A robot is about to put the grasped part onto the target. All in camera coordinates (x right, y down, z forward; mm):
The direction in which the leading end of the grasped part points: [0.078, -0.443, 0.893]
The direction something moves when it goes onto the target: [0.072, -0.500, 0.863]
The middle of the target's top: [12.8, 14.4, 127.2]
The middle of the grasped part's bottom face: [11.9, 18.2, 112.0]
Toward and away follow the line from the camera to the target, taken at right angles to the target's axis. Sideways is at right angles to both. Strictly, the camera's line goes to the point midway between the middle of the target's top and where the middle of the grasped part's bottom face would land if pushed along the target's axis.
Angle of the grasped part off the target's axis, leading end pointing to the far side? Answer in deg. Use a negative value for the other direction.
4
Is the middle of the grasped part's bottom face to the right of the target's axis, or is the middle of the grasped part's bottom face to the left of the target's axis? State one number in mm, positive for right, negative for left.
0.5
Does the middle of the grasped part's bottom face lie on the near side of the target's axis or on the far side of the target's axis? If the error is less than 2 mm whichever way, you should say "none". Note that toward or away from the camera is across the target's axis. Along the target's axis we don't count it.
Near side
